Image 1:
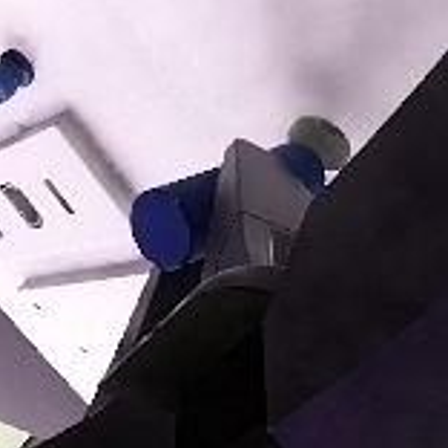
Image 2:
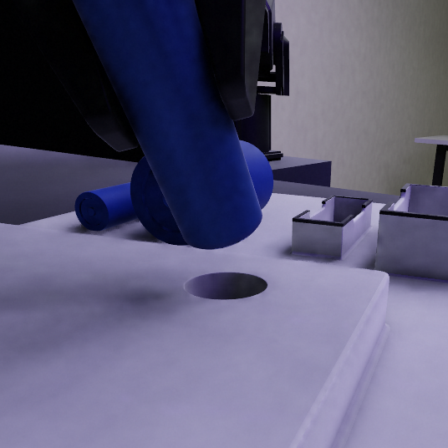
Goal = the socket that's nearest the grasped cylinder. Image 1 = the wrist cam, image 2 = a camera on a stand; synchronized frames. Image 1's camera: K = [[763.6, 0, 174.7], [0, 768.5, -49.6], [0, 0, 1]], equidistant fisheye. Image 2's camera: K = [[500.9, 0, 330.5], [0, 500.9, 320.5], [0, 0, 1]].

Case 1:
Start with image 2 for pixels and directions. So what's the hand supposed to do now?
Tilt the grasped cylinder's rear end 16 degrees to the right and 20 degrees away from the viewer, pivoting on its leading end. Then push it straight in.
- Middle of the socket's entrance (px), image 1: (318, 144)
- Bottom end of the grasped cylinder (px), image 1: (297, 174)
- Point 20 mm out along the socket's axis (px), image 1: (284, 195)
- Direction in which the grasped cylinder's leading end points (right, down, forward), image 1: [0.65, 0.01, 0.76]
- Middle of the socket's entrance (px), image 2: (226, 284)
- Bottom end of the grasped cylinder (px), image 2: (223, 225)
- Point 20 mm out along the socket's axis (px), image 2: (222, 186)
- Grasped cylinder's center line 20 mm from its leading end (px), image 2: (185, 128)
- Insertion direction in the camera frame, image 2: [-0.05, 0.92, 0.40]
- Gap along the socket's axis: 12 mm
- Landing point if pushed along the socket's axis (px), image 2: (225, 284)
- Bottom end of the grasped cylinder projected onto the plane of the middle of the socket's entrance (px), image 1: (318, 143)
